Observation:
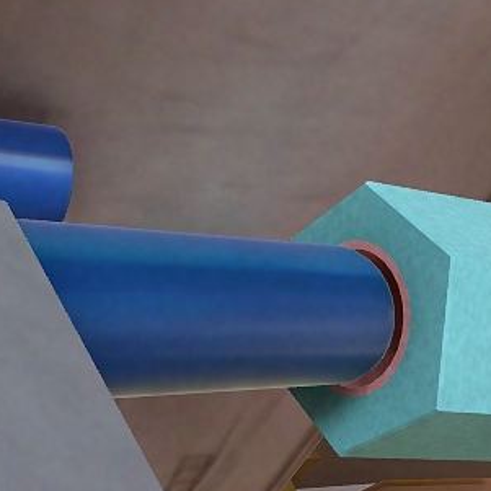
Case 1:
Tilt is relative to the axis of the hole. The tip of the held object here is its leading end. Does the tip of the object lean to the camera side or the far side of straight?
It leans to the far side, by 14.3°.
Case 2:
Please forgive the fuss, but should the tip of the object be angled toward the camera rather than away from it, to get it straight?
Yes
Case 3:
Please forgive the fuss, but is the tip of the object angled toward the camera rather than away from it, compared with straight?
No
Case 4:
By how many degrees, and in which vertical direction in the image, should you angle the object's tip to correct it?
3.1° down
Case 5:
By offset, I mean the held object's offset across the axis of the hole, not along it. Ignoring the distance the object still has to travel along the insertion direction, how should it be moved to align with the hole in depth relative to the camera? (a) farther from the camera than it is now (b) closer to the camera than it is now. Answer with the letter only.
a
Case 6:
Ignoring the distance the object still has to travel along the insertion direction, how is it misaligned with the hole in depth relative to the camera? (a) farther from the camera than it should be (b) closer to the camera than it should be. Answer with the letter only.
b
